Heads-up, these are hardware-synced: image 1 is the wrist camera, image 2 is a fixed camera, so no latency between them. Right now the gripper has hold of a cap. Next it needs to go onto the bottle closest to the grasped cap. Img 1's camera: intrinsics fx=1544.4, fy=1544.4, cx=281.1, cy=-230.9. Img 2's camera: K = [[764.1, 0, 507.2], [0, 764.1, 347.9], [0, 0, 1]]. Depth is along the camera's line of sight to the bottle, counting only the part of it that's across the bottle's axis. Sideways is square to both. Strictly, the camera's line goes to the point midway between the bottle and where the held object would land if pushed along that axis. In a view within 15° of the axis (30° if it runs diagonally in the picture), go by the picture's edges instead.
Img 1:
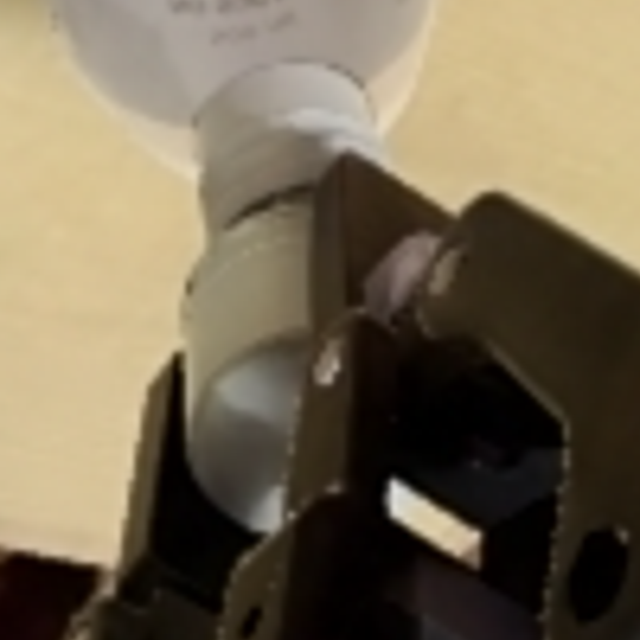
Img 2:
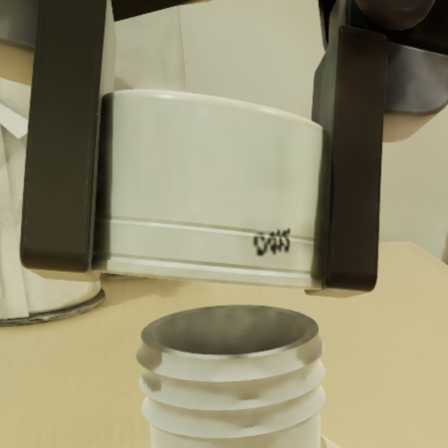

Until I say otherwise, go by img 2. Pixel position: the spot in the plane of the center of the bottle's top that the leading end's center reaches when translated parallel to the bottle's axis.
[213, 329]
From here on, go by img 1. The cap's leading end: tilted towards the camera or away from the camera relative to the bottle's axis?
away
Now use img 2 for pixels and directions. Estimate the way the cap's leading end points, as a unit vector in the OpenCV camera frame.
[-0.09, 0.99, 0.08]
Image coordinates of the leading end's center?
[210, 279]
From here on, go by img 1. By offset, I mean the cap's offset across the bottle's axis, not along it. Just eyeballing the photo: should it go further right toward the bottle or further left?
It should go further right.
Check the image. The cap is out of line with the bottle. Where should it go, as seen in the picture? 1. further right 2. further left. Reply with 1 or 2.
1
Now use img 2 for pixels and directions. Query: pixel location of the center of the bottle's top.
[232, 329]
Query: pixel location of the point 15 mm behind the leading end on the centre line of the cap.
[216, 175]
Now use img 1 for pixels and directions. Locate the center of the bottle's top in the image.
[309, 246]
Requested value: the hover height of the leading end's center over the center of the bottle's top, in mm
7.7
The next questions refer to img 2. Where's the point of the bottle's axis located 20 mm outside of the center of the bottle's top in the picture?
[225, 195]
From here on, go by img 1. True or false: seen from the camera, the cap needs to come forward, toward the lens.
True
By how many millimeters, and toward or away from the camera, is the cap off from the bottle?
1.7 mm away from the camera.
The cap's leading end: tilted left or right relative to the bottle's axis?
right
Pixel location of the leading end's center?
[306, 306]
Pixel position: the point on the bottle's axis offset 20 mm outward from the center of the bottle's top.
[340, 378]
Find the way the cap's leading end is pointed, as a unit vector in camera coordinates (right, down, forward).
[-0.06, -0.34, 0.94]
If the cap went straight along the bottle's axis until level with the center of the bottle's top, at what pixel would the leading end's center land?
[296, 258]
